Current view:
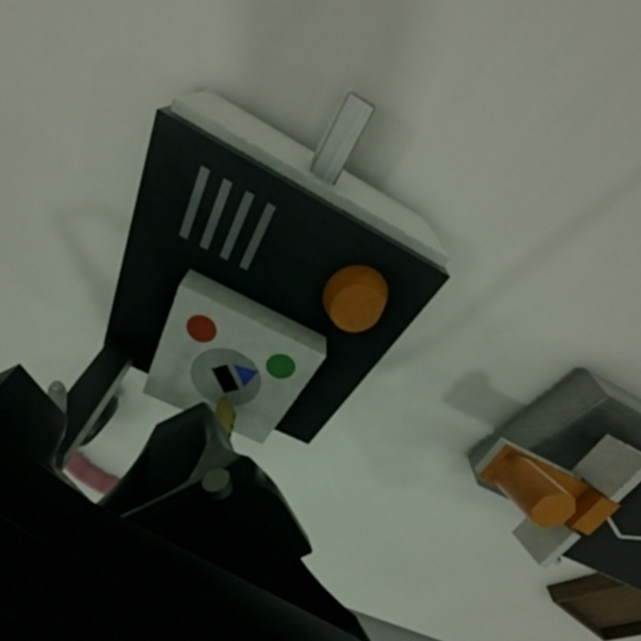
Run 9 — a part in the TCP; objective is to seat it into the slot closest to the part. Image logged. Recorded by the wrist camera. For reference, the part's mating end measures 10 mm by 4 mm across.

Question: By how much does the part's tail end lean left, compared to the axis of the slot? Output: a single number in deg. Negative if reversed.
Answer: -1.0
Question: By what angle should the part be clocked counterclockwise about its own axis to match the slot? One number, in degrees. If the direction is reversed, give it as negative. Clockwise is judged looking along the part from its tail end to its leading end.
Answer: -3.9
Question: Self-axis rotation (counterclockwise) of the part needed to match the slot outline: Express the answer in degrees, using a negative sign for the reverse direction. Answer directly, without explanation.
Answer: -3.9
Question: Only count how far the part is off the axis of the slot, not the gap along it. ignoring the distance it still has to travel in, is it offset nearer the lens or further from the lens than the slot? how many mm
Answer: further from the lens, 10 mm
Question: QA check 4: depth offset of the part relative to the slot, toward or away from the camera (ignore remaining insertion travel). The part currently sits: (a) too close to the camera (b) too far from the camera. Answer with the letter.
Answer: b
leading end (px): (228, 402)
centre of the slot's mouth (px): (225, 379)
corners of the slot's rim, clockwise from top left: (213, 369), (226, 365), (237, 388), (224, 391)
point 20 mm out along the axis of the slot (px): (215, 410)
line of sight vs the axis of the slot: 38.2 degrees
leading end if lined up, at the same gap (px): (224, 382)
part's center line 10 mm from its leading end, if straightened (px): (224, 418)
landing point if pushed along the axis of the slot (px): (229, 398)
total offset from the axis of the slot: 11 mm
